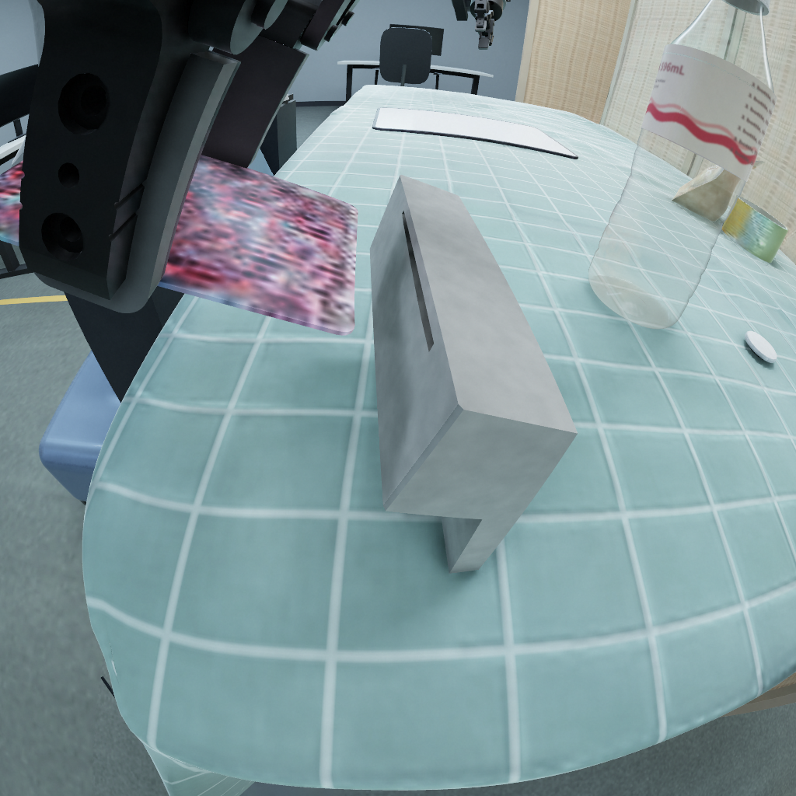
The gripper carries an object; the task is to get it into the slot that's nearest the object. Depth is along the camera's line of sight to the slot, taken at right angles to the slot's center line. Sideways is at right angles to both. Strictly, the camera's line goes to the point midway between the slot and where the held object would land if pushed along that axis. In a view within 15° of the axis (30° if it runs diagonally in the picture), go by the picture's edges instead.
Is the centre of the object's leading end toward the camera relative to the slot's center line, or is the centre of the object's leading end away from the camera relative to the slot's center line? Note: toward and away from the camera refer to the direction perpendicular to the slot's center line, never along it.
Away

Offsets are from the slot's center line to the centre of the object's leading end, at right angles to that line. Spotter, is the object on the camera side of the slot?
No

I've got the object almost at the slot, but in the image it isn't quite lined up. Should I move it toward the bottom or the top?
top

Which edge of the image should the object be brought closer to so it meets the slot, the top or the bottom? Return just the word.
top

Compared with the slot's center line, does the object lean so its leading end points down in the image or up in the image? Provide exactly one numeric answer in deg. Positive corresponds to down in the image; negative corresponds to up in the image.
+5.0

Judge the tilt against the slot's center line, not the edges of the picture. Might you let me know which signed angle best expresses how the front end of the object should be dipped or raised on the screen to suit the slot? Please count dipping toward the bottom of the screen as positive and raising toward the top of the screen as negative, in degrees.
-5.0°

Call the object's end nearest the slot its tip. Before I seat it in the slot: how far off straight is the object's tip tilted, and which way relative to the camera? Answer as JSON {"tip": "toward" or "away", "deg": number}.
{"tip": "away", "deg": 2.1}

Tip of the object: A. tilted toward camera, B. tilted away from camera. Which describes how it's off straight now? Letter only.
B

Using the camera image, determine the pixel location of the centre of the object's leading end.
[355, 256]

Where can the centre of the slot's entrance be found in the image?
[412, 262]

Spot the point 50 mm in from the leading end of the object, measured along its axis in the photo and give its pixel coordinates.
[139, 190]

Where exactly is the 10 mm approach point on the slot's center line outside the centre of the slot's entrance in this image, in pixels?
[369, 249]

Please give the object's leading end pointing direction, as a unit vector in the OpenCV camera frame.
[0.89, 0.26, 0.38]

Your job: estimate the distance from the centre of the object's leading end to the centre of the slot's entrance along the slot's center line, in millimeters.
12.2 mm

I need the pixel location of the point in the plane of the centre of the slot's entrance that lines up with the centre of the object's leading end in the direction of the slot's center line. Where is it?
[407, 272]
